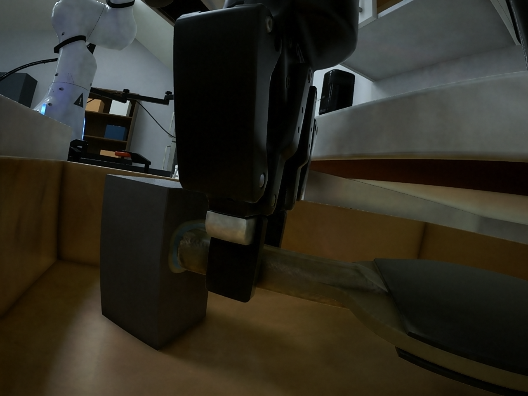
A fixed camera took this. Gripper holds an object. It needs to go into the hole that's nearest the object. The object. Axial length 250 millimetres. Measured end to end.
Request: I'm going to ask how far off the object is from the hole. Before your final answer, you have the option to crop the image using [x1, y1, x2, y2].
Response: [80, 96, 380, 396]
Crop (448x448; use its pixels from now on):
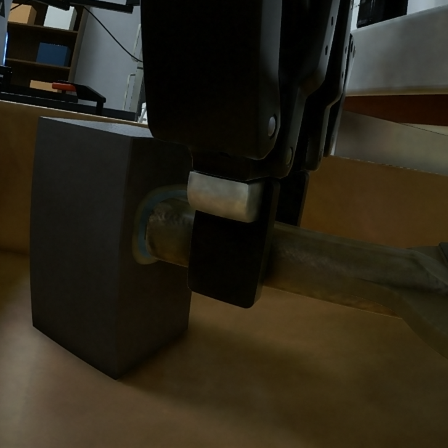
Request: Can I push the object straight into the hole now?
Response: Yes. It's lined up and straight, so slide it straight in.
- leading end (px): (169, 223)
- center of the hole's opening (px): (168, 222)
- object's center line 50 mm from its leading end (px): (300, 259)
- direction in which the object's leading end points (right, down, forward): [-0.94, -0.17, 0.30]
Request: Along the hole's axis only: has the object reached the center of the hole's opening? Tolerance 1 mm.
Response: yes
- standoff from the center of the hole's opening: 0.9 mm
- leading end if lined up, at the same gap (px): (169, 223)
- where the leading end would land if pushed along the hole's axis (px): (167, 223)
